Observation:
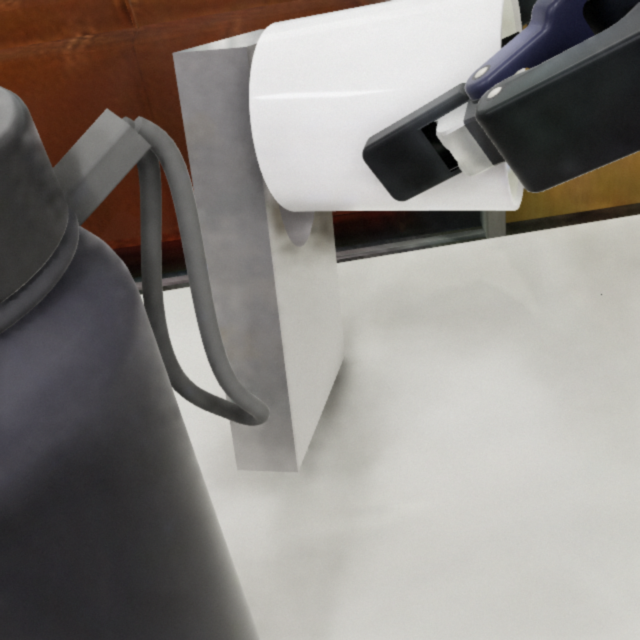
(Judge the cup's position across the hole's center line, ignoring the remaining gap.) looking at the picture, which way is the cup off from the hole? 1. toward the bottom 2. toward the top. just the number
2
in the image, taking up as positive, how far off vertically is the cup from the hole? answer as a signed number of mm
+15.1 mm
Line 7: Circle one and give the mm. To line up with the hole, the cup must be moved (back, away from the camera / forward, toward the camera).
Back, away from the camera, 36.6 mm
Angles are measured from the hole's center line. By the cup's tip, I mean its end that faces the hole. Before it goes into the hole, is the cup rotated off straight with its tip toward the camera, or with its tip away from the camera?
It's rotated with its tip away from the camera.
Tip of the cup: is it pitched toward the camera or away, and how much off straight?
Away, 7.0°
